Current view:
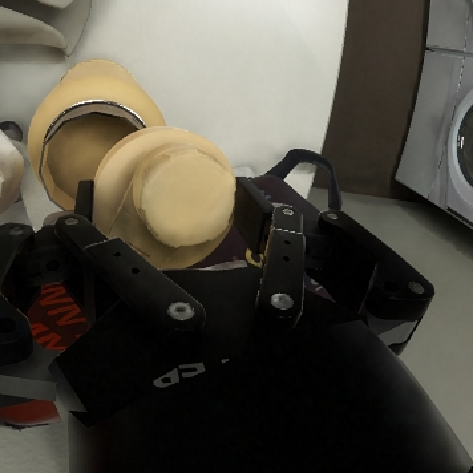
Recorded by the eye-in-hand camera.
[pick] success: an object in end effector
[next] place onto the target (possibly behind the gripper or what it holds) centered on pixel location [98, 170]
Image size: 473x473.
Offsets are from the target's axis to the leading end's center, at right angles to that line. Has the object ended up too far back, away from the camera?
Yes
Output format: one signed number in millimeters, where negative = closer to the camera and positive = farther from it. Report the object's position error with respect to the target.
15
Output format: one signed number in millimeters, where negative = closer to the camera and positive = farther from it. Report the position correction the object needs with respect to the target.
-15
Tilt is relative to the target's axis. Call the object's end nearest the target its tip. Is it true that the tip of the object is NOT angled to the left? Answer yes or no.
no
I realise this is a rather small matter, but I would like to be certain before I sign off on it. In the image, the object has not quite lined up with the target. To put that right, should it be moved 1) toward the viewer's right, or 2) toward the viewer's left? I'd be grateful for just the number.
2
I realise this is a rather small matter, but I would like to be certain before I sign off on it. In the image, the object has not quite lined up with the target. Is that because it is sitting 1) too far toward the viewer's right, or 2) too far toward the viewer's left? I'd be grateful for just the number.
1
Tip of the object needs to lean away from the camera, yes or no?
No
